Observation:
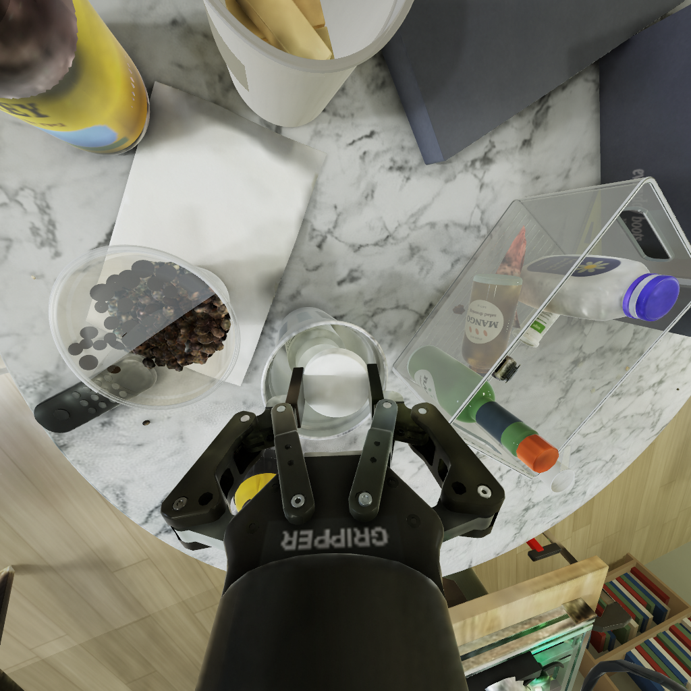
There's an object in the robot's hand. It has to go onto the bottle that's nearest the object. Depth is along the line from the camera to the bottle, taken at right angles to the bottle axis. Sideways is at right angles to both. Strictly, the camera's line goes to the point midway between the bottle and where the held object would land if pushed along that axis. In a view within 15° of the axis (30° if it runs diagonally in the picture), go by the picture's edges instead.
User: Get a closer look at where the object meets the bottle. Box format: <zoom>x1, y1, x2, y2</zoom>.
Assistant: <zoom>290, 290, 430, 430</zoom>
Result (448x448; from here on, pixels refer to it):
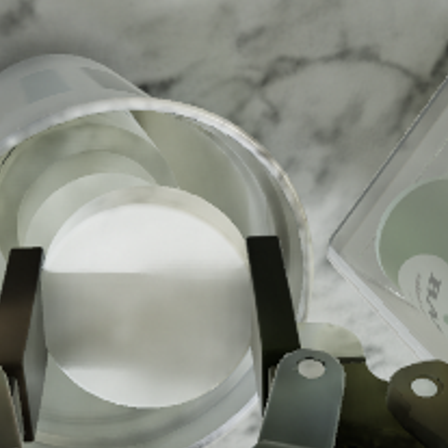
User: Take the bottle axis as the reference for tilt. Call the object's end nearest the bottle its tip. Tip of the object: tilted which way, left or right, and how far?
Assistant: 12.6° to the right
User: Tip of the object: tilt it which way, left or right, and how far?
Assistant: 12.6° to the left
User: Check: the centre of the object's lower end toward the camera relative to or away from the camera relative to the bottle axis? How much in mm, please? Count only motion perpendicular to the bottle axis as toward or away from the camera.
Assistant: Toward, 3.3 mm
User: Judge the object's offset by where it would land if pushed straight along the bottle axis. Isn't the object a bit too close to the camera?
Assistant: Yes
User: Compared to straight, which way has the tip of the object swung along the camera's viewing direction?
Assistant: Away from the camera
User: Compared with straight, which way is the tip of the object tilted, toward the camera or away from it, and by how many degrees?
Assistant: Away from the camera, 8.8°
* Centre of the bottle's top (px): (104, 248)
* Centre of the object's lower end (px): (149, 286)
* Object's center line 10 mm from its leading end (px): (147, 305)
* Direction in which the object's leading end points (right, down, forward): [0.01, -0.29, 0.96]
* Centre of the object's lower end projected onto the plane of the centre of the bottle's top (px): (119, 227)
